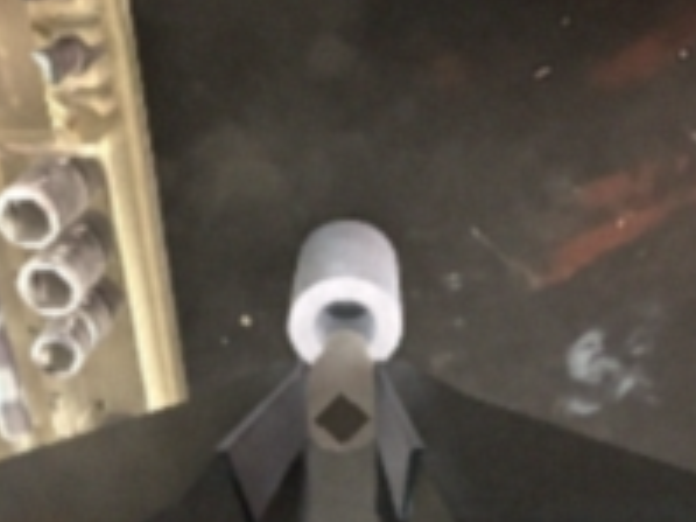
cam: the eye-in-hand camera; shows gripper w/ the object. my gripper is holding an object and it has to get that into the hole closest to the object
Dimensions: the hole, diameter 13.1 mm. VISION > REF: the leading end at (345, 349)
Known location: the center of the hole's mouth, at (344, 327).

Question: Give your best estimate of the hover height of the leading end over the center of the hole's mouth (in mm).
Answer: 18.1 mm
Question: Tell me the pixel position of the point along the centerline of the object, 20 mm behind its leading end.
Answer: (342, 403)
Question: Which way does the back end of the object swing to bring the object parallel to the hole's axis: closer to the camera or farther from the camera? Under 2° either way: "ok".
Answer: Farther
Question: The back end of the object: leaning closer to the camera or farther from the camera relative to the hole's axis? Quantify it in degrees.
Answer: Closer, 7°
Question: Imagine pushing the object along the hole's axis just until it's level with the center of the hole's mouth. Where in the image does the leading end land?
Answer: (347, 302)
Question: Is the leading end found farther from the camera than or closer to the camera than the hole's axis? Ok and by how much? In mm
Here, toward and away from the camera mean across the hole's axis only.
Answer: Closer, 6.0 mm
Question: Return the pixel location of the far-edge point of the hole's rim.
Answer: (343, 354)
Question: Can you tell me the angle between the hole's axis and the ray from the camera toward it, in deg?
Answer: 30°
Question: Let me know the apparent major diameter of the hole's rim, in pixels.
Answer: 64 px
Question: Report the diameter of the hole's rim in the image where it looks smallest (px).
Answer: 55 px
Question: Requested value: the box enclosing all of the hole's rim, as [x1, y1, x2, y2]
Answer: [313, 299, 376, 354]
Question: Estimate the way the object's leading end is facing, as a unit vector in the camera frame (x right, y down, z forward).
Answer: [-0.02, -0.39, 0.92]
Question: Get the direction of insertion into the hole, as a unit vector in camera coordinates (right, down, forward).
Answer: [-0.02, -0.50, 0.87]
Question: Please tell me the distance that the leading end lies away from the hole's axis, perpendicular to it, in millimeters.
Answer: 6.0 mm
